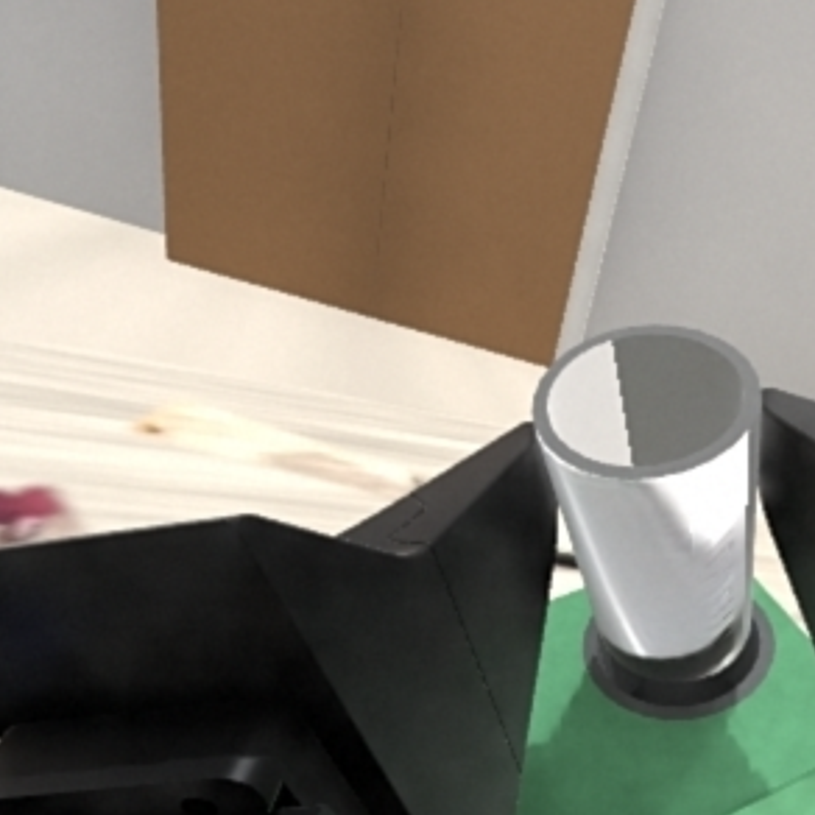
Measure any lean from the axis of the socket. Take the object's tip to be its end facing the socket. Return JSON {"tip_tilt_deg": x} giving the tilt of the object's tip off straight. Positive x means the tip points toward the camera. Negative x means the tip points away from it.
{"tip_tilt_deg": -11}

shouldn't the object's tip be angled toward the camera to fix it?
yes

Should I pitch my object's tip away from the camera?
No.

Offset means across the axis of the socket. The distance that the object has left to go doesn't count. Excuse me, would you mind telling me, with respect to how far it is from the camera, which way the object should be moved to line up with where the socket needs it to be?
Farther from the camera

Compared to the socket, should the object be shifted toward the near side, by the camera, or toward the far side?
Toward the far side, 3.0 mm.

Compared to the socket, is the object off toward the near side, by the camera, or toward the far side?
Toward the near side, 3.0 mm.
